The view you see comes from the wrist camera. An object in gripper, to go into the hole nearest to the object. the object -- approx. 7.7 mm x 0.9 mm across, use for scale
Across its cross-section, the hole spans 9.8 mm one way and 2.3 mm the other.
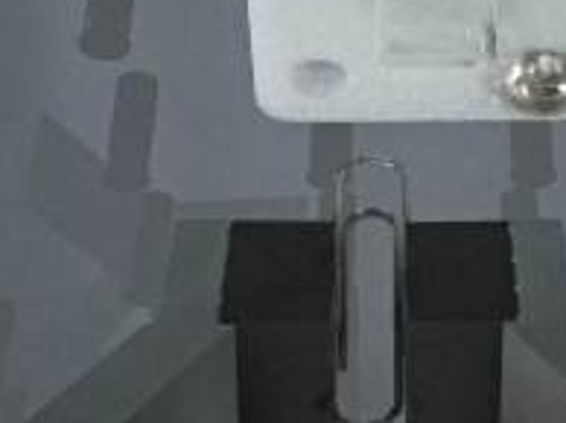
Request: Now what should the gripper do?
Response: Tilt the object's tail end 9 deg away from the camera, pivoting on its leading end. Move the object 6.8 mm right and 1.9 mm toward the camera. Then slide it straight in.
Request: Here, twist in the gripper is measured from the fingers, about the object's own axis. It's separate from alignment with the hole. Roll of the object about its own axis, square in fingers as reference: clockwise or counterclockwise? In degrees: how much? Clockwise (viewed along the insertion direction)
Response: 1 deg counterclockwise
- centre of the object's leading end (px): (371, 156)
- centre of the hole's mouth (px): (436, 47)
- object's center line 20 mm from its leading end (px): (371, 304)
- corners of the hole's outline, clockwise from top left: (390, 40), (482, 40), (482, 54), (390, 55)
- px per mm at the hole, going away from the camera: 6.2
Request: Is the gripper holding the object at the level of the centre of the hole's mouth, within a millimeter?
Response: no
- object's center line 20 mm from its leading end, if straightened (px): (370, 326)
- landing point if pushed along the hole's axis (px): (372, 60)
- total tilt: 9 deg
